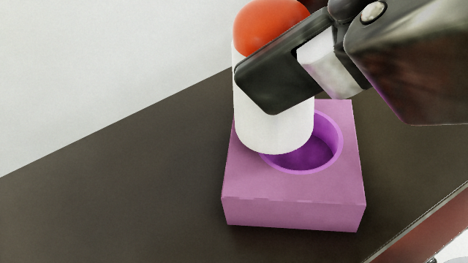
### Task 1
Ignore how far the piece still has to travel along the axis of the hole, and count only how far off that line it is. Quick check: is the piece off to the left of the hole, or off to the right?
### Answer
It's off to the left.
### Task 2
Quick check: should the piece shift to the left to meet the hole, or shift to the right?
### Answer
It should shift to the right.
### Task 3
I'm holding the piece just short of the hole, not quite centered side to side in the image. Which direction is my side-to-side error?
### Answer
Leftward.
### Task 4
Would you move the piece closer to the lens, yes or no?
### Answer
Yes
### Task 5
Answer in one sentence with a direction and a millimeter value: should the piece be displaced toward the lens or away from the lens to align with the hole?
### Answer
It should be displaced 3 mm toward the lens.
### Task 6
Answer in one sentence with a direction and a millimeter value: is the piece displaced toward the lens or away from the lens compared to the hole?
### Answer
It is displaced 3 mm away from the lens.
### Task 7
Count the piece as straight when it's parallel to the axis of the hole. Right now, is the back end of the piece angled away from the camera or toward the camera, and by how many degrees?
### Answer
Away from the camera, 3 degrees
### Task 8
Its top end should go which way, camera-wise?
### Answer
Toward the camera.
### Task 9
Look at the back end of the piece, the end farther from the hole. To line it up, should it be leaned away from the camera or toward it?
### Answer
Toward it
